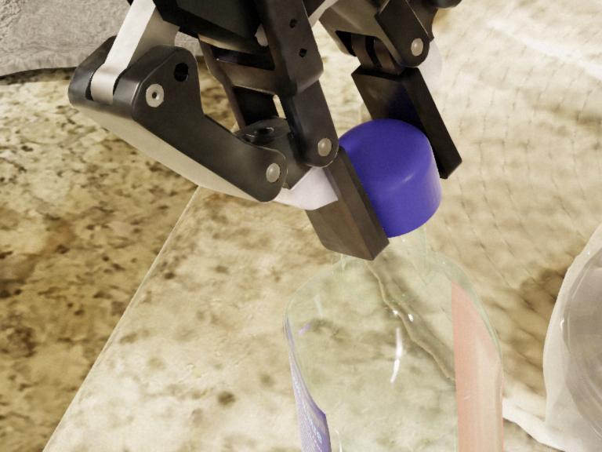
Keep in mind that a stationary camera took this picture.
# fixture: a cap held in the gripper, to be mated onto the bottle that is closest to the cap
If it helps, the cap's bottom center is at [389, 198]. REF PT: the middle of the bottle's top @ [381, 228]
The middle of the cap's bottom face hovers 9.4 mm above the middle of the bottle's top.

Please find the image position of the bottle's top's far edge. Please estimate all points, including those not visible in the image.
[379, 198]
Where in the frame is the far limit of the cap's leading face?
[385, 160]
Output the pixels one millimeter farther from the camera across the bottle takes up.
2.4
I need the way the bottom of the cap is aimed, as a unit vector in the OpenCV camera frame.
[0.21, 0.67, 0.71]
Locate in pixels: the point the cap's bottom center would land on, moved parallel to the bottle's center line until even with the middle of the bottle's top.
[391, 221]
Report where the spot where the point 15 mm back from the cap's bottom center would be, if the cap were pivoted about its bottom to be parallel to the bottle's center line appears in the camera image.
[386, 161]
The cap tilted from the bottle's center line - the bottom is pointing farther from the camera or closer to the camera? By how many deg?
2° farther
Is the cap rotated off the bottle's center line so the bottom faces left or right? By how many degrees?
7° right
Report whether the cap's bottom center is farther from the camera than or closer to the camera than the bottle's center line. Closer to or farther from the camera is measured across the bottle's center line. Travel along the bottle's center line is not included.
Farther
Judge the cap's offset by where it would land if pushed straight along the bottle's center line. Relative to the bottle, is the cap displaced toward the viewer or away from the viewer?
Away from the viewer
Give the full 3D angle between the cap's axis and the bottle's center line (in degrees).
7
